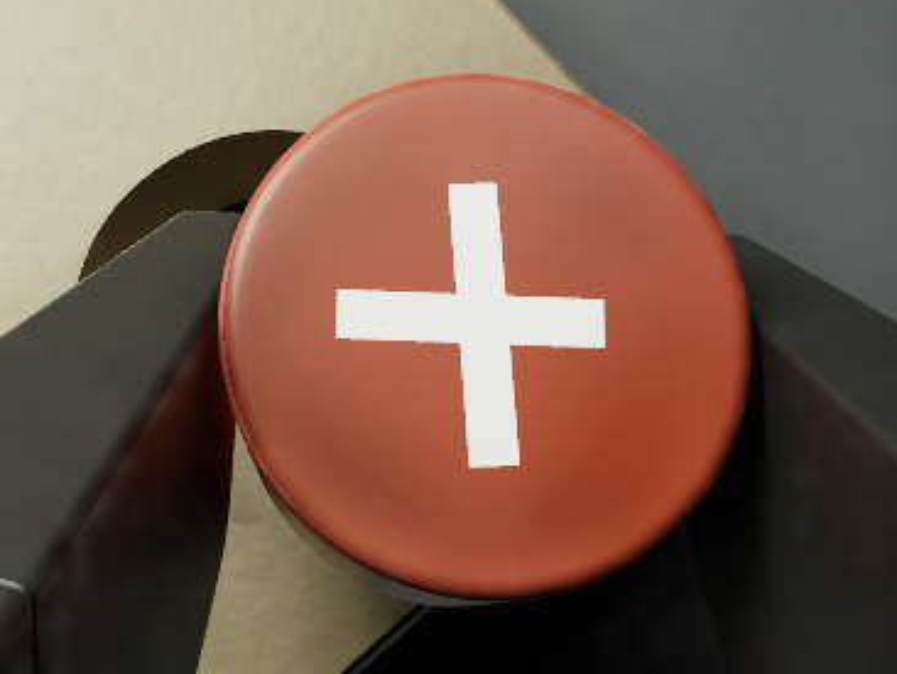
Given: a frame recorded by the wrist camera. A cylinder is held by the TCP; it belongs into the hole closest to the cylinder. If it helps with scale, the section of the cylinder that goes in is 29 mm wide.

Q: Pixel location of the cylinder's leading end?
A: (443, 398)
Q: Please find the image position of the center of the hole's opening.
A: (273, 320)
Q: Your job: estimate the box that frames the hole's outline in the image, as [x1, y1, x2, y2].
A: [71, 130, 474, 525]
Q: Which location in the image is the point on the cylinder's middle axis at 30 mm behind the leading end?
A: (494, 320)
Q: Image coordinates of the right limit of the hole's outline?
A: (475, 320)
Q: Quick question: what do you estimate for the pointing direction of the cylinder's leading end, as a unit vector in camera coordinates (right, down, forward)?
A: [-0.04, 0.32, 0.95]
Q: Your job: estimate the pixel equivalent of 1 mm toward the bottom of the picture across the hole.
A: 12.9
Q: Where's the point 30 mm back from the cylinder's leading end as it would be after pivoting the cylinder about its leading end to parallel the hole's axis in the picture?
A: (462, 312)
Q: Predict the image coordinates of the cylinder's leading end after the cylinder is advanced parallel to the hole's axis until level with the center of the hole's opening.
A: (440, 413)
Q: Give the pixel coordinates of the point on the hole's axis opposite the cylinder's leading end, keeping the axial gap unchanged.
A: (267, 301)
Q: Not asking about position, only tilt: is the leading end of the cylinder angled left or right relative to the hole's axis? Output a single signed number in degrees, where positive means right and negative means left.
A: -3
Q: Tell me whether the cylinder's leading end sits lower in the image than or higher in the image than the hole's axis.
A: Lower
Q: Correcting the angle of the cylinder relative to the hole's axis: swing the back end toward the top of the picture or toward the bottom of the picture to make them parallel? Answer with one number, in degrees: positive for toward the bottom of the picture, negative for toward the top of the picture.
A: -1
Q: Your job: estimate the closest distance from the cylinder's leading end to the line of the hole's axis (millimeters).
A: 15 mm
